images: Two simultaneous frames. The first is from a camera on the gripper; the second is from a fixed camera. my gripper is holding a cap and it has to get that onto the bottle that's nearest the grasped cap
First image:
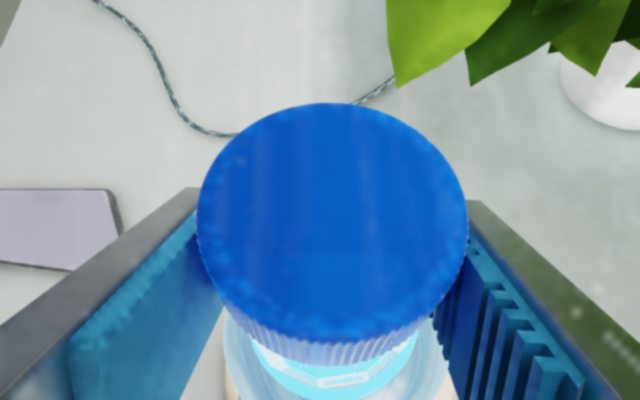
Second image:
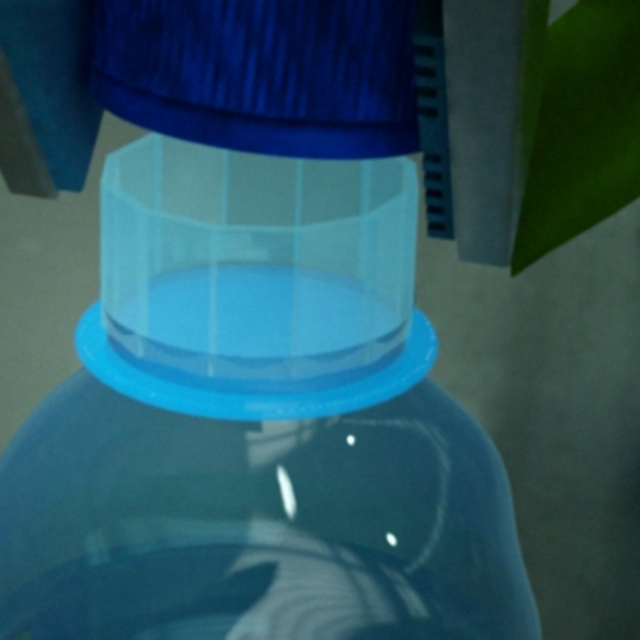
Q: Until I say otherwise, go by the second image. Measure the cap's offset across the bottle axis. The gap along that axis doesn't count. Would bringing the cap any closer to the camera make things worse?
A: No
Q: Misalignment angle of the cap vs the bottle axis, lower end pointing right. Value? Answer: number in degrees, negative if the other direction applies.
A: -5.5
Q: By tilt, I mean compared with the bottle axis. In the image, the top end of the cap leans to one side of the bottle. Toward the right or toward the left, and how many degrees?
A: Toward the right, 5.5°
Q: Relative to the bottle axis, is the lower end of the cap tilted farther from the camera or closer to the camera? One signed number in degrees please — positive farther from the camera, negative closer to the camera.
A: -4.9
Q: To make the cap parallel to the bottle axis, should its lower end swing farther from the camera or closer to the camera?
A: Farther
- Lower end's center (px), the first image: (328, 254)
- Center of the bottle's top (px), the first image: (328, 287)
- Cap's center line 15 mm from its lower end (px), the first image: (331, 216)
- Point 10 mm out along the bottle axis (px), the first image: (326, 273)
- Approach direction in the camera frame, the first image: [0.06, 0.42, 0.90]
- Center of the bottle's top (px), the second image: (259, 173)
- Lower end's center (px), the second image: (269, 111)
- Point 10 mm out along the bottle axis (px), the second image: (261, 87)
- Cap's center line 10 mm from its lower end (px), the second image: (280, 24)
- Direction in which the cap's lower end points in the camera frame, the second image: [-0.10, 0.93, 0.34]
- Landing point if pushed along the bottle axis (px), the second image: (268, 158)
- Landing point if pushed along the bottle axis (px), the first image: (329, 262)
